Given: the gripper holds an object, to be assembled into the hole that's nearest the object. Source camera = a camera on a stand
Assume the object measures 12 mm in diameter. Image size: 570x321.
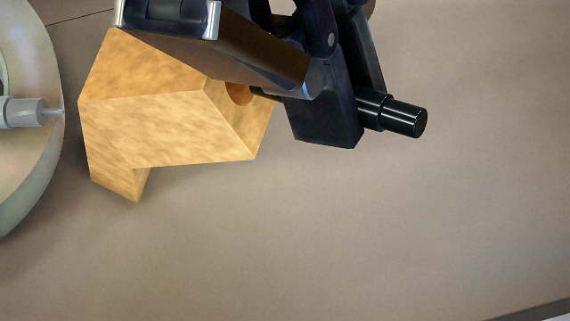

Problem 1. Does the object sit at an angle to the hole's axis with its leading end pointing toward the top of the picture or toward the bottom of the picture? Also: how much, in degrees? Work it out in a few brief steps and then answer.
Leading end at [257, 75]
50 mm back along its center line: [402, 118]
If it were straight, that would be at [398, 62]
The difference has a component of 56.3 px toward the bottom of the picture
At about 3.34 px/mm, that's 56.3 / 3.34 = 16.9 mm
Its tail end leans asin(16.9 / 50) = 20° that way, so its leading end points toward the top of the picture
Answer: up, 20°

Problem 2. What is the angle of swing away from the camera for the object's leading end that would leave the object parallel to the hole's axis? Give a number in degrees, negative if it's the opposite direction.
+6

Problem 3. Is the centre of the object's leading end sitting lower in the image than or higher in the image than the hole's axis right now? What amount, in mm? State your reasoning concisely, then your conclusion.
Leading end at [257, 75], hole at [240, 77]
Gap along the axis ≈ 6.5 mm
Pushed straight in, it lands at [240, 77]
Its miss has a component of 0.0 px toward the top of the picture
Scale that way ≈ 3.21 px/mm
Offset = 0.0 / 3.21 = 0.0 mm
Answer: 0.0 mm
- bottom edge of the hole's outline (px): [243, 106]
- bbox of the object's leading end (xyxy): [248, 57, 267, 94]
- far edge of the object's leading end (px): [266, 74]
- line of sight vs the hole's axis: 57°
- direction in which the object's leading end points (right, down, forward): [-0.88, -0.27, 0.40]
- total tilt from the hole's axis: 21°
